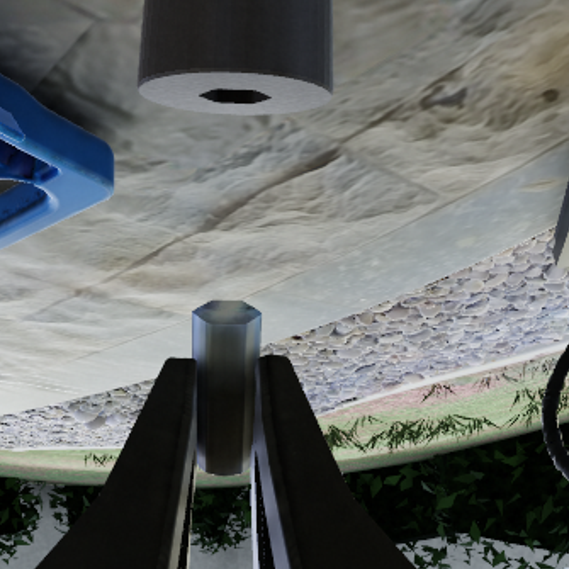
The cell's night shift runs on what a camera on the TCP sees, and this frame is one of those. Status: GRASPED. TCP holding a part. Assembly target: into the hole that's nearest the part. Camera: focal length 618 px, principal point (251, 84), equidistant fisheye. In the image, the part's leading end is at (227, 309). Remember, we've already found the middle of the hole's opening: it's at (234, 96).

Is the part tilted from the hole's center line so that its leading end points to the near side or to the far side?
near side
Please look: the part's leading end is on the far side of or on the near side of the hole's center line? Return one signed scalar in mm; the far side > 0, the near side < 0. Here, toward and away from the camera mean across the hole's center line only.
-2.0
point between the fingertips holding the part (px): (226, 376)
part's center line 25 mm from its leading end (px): (224, 439)
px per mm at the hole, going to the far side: 1.3
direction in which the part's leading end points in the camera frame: [0.03, -1.00, 0.00]
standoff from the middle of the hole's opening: 34.8 mm
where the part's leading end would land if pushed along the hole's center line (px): (234, 94)
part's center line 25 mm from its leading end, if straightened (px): (223, 455)
